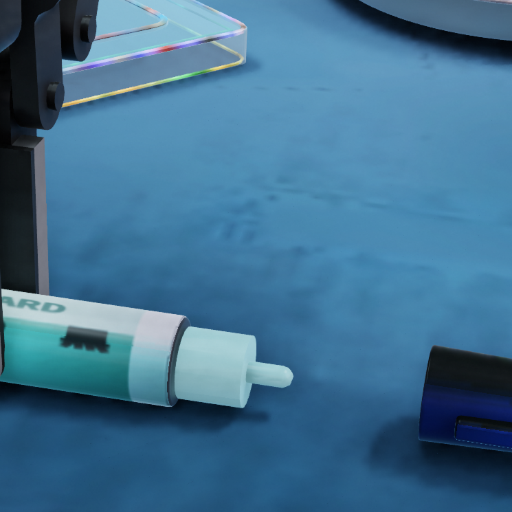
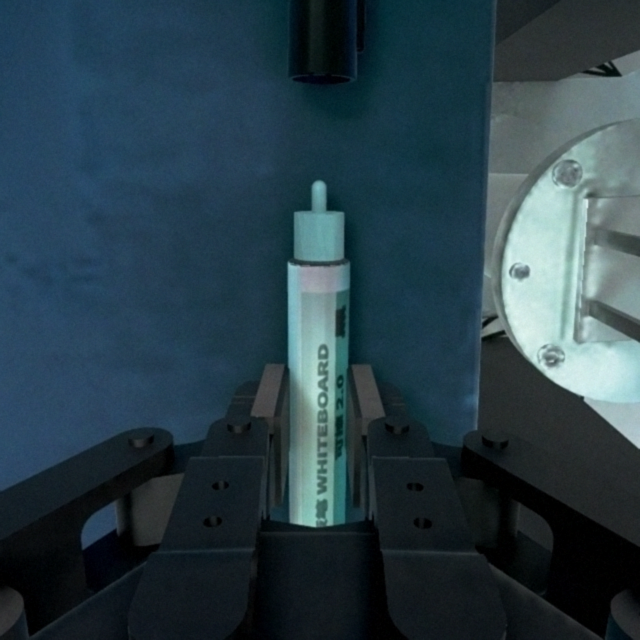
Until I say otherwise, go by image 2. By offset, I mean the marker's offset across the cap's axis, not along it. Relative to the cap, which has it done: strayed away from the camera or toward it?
away
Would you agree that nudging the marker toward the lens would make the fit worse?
No
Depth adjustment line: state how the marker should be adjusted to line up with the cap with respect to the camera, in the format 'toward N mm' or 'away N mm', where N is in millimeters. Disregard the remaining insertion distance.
toward 1.5 mm
